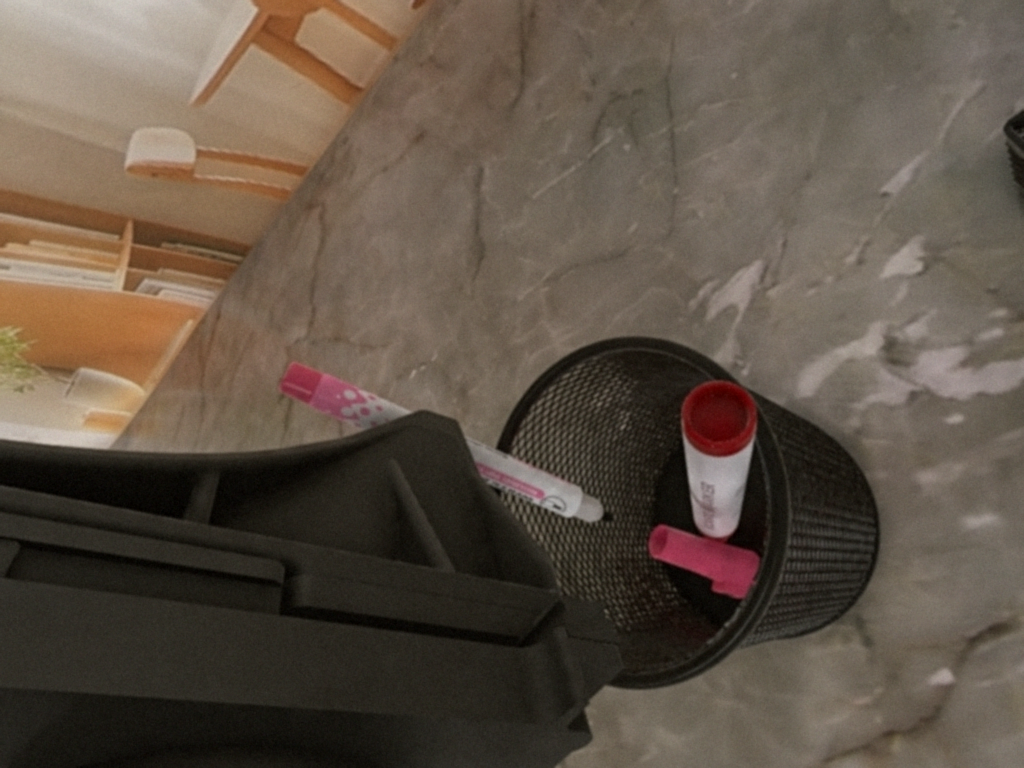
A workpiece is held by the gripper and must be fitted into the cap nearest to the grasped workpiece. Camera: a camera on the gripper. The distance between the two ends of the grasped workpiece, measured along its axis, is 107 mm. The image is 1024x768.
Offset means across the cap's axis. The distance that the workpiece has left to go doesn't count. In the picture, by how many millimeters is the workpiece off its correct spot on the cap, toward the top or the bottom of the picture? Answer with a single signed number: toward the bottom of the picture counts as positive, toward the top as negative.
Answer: -1.6 mm
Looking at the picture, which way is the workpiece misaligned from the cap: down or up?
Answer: Up
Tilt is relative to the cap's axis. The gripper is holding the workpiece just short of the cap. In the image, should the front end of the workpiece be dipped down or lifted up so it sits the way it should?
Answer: up
